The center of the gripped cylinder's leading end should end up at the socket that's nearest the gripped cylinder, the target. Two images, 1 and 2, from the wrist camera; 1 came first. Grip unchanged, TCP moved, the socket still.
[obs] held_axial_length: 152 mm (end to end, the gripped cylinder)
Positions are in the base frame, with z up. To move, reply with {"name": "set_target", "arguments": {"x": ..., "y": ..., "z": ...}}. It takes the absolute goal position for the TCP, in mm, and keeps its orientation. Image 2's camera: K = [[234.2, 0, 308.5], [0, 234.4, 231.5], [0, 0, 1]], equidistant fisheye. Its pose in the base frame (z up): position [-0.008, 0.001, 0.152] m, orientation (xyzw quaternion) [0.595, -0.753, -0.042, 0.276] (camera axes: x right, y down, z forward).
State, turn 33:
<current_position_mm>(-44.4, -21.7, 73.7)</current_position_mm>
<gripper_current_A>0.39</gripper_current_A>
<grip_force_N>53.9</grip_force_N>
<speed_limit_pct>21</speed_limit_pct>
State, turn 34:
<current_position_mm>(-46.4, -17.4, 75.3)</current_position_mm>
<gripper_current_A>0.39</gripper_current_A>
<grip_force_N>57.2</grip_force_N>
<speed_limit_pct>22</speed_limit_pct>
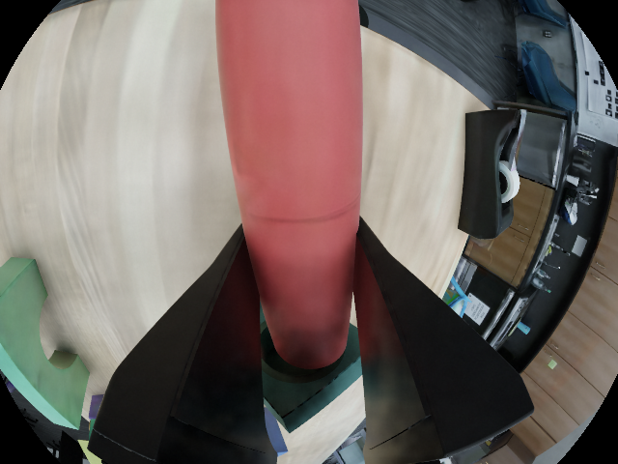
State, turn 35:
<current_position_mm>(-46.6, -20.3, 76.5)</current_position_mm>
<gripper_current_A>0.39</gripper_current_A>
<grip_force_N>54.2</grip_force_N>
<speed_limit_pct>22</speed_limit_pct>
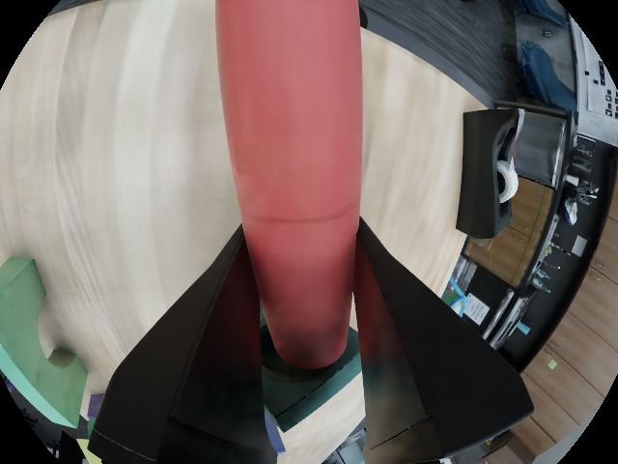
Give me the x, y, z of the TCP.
(-46.6, -20.3, 76.5)
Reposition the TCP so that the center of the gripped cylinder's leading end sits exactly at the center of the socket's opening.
{"name": "set_target", "arguments": {"x": -54.3, "y": -10.5, "z": 69.6}}
